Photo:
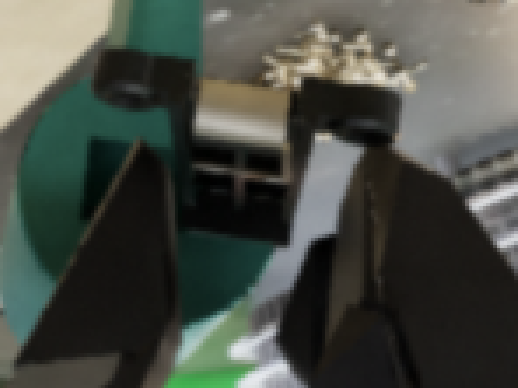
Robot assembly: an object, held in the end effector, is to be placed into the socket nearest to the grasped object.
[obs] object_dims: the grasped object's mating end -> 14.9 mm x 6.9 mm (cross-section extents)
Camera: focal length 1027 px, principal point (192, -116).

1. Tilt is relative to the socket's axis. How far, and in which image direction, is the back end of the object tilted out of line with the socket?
14° to the left
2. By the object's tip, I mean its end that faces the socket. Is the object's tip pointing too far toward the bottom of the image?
No
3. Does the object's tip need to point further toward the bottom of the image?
Yes
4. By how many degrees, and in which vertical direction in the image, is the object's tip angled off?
7° up
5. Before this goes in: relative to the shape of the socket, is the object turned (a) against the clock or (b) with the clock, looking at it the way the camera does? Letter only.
b
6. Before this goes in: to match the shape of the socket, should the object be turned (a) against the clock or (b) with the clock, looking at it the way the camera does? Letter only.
a
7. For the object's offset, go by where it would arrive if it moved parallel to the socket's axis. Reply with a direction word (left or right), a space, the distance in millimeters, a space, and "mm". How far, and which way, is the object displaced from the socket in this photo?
right 10.3 mm
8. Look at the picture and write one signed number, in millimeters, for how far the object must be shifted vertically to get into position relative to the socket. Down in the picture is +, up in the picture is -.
-6.1 mm
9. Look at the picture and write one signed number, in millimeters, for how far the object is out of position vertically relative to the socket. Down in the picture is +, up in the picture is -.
+6.1 mm
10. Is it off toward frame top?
No
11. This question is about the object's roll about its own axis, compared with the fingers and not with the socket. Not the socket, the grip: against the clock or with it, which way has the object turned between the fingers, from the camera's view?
with
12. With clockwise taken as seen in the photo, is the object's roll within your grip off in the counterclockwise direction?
No
